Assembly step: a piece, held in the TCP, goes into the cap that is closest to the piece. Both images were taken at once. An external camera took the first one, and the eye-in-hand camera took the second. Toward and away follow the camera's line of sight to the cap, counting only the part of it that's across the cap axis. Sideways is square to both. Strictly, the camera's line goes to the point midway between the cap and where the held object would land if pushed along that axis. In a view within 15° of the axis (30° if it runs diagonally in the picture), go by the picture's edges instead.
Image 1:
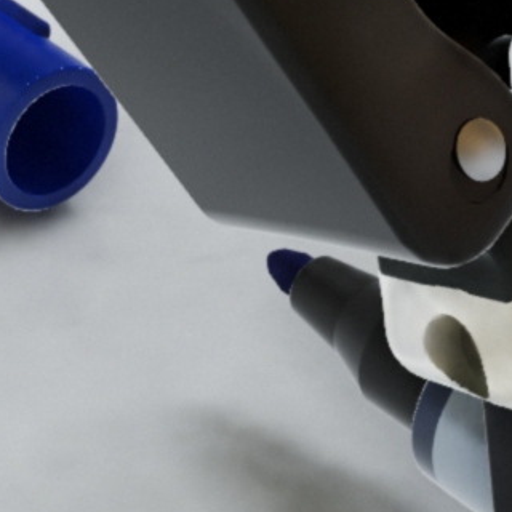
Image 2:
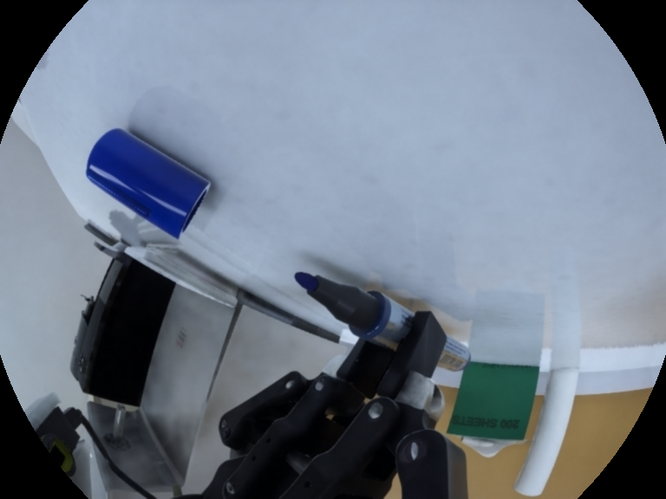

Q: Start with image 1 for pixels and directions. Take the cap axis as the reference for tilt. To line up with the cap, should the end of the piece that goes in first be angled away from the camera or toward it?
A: toward
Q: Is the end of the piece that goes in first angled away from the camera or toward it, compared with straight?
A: away
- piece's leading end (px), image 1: (270, 256)
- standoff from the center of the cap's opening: 33.9 mm
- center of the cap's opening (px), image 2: (194, 210)
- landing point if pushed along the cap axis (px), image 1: (75, 115)
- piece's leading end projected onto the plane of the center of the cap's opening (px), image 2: (190, 216)
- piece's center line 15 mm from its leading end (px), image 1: (367, 321)
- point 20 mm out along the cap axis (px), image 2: (254, 245)
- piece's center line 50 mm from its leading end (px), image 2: (395, 328)
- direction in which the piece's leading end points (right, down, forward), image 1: [-0.62, -0.41, 0.66]
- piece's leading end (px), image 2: (294, 274)
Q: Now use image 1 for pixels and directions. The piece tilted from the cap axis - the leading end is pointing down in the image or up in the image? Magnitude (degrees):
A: down, 1.4 degrees
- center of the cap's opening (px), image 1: (55, 140)
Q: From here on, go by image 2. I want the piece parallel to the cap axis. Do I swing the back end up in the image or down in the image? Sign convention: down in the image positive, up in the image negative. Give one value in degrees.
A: -2.0
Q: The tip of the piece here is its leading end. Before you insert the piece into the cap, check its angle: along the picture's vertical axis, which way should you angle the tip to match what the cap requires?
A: Down
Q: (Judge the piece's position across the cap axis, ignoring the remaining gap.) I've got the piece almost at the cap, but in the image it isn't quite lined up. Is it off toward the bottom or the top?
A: bottom
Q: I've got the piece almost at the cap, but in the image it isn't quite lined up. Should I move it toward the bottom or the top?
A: top
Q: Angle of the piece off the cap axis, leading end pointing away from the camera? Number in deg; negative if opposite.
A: 0.4
